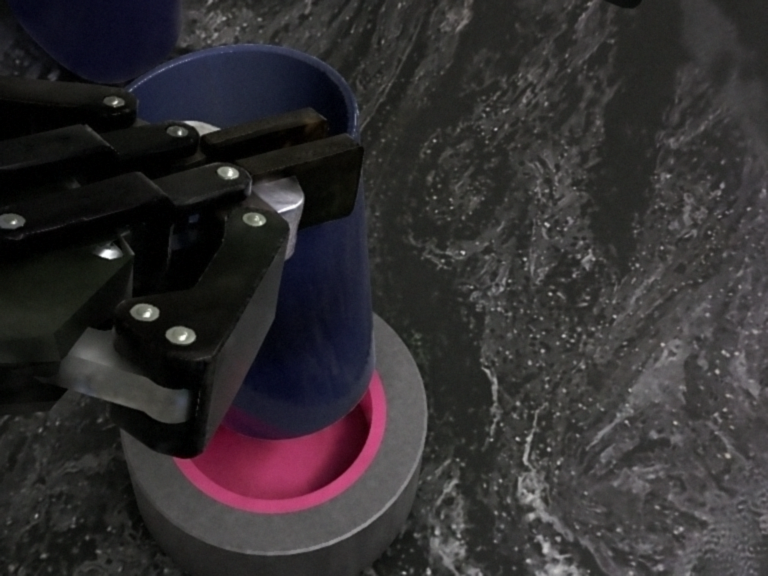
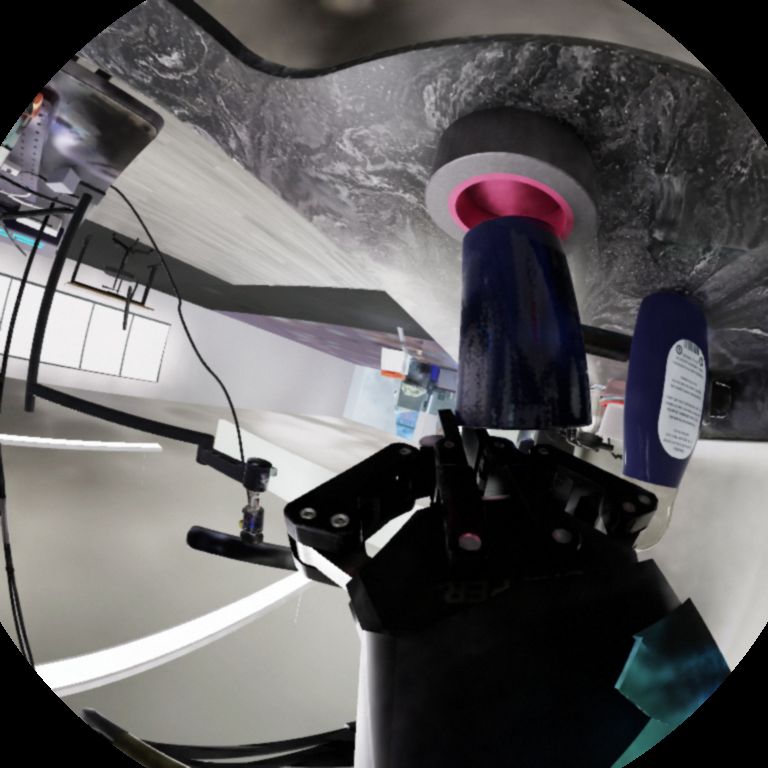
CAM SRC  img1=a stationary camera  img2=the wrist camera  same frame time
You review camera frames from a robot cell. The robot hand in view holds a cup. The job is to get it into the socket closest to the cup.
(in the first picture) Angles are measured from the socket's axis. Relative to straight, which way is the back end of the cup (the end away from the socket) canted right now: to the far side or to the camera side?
Far side
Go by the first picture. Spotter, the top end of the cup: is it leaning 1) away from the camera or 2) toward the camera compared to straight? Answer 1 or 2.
1
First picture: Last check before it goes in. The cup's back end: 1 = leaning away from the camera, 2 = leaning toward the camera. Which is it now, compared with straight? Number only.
1
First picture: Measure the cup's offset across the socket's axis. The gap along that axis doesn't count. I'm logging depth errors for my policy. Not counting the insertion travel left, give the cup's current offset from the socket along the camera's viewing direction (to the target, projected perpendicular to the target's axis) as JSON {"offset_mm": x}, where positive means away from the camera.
{"offset_mm": 9.3}
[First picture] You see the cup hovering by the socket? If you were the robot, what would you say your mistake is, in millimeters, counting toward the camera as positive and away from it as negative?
-9.3 mm
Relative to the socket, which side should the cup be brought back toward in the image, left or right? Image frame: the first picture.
Left
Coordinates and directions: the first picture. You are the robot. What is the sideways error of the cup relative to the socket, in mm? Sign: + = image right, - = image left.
+4.6 mm
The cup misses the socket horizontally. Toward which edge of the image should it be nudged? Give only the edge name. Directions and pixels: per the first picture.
left
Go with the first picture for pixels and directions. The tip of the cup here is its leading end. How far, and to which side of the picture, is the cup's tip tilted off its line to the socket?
9° to the right
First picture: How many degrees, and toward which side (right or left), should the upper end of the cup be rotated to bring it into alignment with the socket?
9° to the right
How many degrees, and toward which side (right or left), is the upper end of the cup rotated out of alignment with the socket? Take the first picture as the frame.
9° to the left
